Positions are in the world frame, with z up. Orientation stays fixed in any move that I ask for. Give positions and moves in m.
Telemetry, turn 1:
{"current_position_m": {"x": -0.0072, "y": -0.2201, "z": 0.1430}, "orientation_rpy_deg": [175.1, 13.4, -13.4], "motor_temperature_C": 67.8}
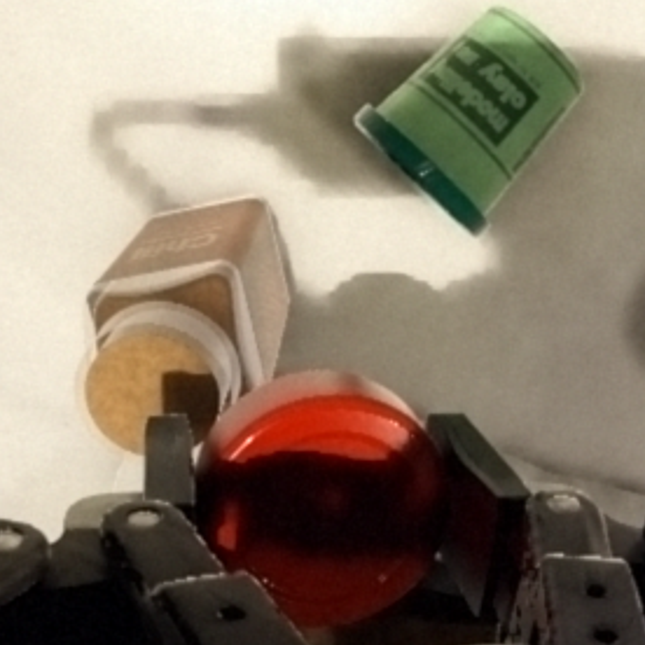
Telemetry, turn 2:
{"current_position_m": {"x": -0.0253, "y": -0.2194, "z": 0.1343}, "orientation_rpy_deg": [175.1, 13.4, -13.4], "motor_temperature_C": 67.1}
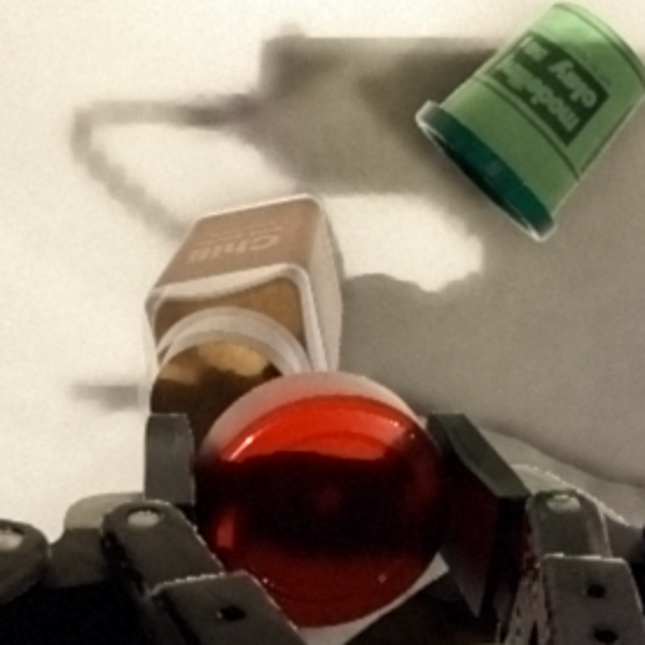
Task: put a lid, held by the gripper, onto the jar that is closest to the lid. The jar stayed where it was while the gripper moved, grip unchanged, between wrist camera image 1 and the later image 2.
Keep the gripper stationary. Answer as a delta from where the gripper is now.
{"x": 0.0000, "y": 0.0000, "z": 0.0000}
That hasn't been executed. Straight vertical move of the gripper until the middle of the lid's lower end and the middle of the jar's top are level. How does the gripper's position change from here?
{"x": 0.0000, "y": 0.0000, "z": -0.0362}
